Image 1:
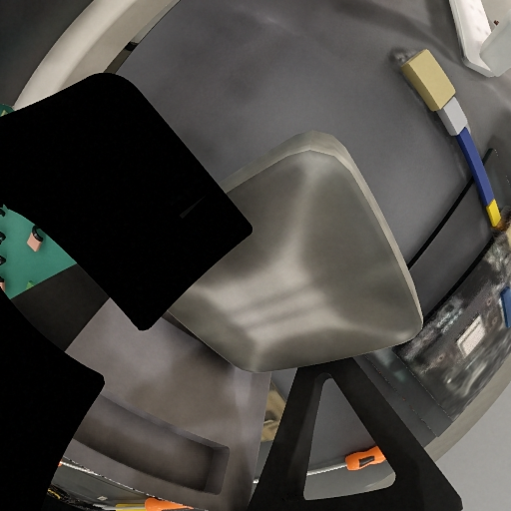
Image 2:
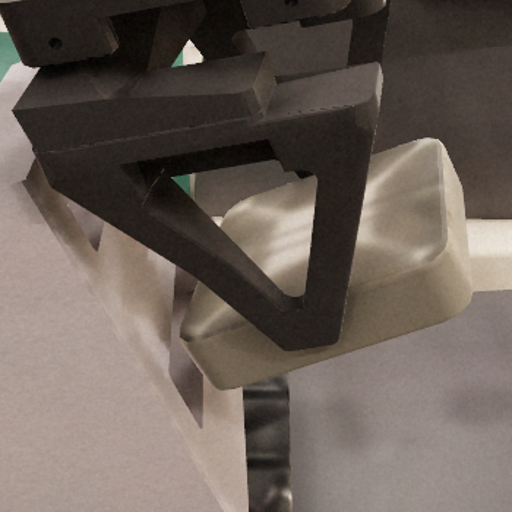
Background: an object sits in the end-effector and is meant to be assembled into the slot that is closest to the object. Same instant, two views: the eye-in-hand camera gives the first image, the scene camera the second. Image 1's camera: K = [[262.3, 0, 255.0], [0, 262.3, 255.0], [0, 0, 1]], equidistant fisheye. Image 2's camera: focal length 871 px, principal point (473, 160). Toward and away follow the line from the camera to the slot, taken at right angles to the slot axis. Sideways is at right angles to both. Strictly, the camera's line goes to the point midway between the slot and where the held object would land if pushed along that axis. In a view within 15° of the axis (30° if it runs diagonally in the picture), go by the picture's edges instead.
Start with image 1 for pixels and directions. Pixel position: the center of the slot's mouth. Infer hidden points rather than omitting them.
(189, 312)

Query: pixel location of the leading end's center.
(197, 313)

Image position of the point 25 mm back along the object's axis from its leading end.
(244, 296)

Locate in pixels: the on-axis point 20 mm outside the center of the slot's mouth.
(213, 291)

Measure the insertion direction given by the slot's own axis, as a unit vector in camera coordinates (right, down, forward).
[-0.63, 0.57, 0.53]

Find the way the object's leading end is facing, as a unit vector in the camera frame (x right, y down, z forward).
[-0.78, 0.36, 0.52]

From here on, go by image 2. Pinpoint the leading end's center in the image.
(216, 291)

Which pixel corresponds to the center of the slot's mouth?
(188, 324)

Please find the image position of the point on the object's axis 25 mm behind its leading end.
(294, 265)

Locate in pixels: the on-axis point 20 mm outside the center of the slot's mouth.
(253, 299)

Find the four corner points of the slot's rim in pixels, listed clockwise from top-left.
(177, 237), (204, 287), (202, 432), (168, 374)

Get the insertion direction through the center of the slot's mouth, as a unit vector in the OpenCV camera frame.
[-0.93, 0.36, -0.12]

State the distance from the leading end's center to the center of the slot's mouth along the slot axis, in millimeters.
11.5

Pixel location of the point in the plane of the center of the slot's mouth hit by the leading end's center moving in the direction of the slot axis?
(178, 306)

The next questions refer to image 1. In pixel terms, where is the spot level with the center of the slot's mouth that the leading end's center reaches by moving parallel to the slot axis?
(184, 324)

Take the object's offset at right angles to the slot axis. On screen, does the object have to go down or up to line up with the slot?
Up

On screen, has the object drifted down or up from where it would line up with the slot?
Down

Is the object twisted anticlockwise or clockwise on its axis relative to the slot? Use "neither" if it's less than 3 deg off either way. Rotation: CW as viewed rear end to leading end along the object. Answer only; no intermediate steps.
neither

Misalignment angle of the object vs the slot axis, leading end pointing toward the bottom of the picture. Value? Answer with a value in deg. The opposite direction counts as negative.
-15

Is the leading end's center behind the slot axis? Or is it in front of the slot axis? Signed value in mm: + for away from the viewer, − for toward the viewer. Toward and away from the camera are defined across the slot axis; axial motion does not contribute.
-6.6

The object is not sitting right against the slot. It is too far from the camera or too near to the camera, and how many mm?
Too near to the camera, by 6.6 mm.

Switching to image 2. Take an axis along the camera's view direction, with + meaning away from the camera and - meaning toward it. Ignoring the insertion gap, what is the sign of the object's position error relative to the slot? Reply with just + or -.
-
